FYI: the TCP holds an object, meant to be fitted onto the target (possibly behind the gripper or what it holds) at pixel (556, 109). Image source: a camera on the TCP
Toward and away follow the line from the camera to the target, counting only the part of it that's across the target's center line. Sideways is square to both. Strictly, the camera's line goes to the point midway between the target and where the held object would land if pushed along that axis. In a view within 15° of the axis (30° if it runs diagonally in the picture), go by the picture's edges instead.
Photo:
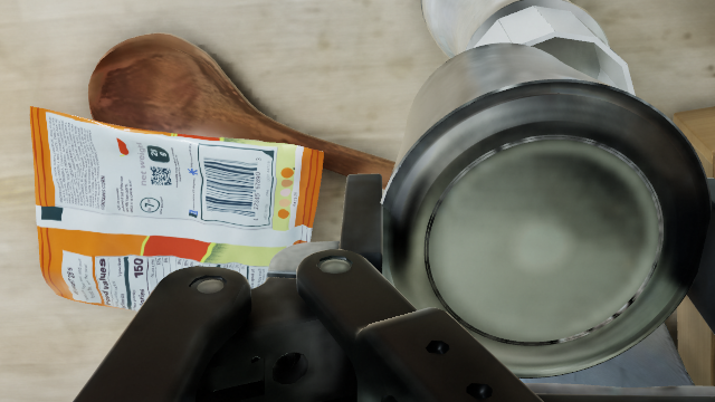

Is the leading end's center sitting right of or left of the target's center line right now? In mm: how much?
17 mm left
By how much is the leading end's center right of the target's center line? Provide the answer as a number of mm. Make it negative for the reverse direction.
-17
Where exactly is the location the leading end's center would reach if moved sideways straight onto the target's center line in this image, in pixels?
[565, 124]
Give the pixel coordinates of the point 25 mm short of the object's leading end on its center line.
[512, 171]
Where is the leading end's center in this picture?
[496, 133]
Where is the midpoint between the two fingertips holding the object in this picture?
[520, 206]
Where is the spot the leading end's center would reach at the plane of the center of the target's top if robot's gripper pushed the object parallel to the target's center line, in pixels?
[491, 118]
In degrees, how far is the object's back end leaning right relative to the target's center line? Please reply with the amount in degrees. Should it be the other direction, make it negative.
+1
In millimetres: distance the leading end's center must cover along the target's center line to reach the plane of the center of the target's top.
12 mm
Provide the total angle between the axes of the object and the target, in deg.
1
